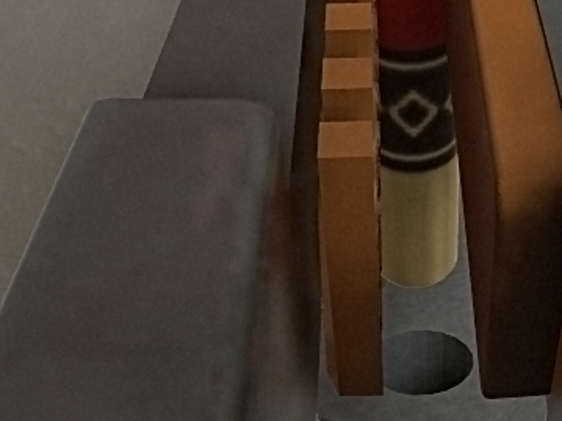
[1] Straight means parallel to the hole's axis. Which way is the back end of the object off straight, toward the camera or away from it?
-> Toward the camera, by 11°.

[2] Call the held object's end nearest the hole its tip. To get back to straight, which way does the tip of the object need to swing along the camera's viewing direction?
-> Toward the camera

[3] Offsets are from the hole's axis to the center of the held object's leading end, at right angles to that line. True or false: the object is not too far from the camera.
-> False

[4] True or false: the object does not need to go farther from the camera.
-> True

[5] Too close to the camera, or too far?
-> Too far.
